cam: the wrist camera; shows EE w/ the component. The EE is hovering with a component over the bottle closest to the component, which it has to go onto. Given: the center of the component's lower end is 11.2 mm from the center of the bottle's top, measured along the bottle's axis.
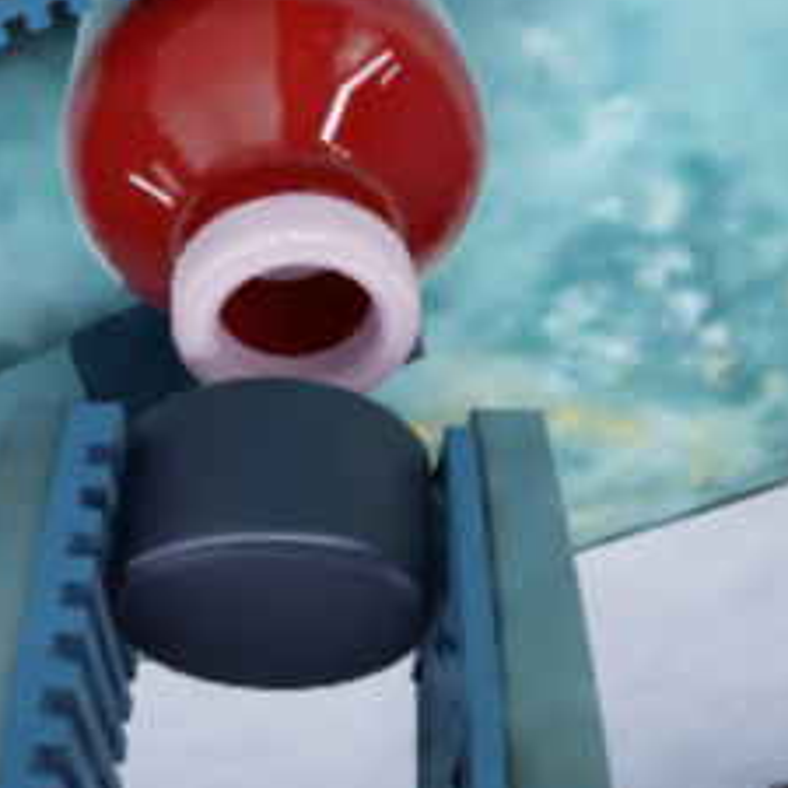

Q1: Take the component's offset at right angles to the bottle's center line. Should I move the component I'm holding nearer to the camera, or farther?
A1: I should move it nearer.
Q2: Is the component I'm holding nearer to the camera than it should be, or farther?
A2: It's farther than it should be.
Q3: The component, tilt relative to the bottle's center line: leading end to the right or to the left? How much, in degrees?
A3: Right, 6 degrees
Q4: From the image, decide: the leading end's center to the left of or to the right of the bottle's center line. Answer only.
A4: Left
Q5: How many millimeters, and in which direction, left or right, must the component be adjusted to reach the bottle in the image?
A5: 2.9 mm, right
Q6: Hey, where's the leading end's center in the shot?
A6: (275, 478)
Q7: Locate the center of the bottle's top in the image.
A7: (297, 334)
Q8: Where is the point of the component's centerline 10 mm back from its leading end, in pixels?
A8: (270, 583)
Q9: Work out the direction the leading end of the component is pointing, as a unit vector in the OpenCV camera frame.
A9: [0.09, -0.76, 0.65]
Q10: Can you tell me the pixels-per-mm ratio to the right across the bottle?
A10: 11.6
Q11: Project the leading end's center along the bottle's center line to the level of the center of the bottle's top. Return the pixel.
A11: (268, 379)
